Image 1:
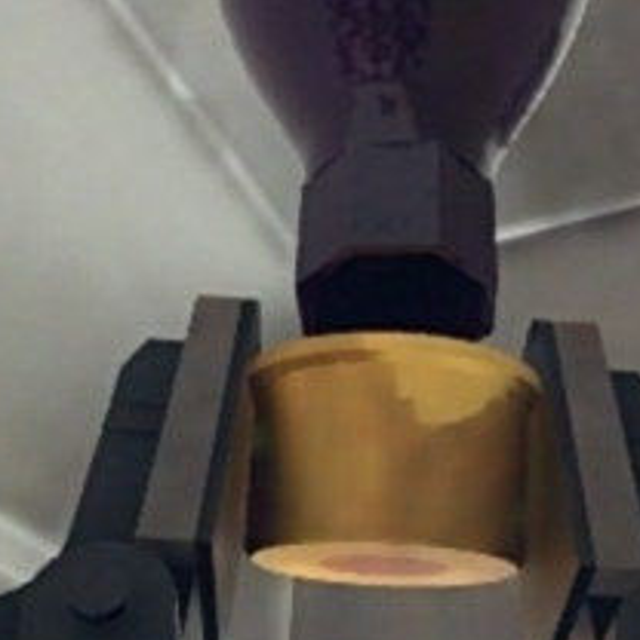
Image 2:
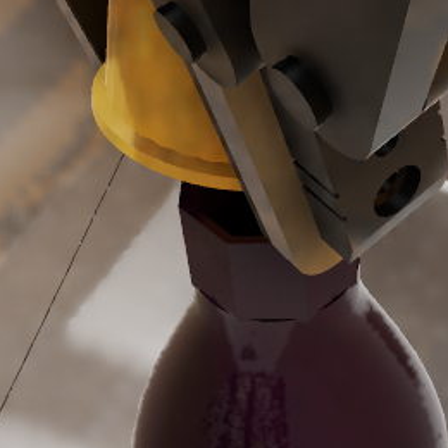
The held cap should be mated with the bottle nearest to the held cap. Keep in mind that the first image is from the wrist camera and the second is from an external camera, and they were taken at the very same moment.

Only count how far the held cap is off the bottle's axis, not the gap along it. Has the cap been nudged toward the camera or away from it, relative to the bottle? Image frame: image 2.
Toward it
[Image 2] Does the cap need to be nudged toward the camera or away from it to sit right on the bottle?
Away from it
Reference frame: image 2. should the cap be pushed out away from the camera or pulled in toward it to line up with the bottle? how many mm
pushed out away from the camera, 3.9 mm
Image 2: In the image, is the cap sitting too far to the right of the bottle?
No
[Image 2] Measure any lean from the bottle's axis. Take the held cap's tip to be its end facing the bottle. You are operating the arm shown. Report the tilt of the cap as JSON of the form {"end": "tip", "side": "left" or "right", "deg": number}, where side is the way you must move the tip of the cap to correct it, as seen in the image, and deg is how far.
{"end": "tip", "side": "right", "deg": 12}
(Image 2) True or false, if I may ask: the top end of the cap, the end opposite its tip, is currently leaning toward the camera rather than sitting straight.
False
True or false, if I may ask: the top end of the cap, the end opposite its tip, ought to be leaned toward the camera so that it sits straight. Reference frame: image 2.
True
